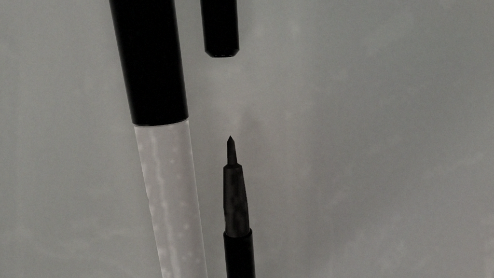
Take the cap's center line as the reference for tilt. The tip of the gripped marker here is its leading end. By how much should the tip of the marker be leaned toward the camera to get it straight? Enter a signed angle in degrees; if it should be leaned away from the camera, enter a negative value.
10°
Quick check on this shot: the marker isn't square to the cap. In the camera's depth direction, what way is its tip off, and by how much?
Away from the camera, 10°
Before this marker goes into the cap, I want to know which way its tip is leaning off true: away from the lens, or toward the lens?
Away from the lens
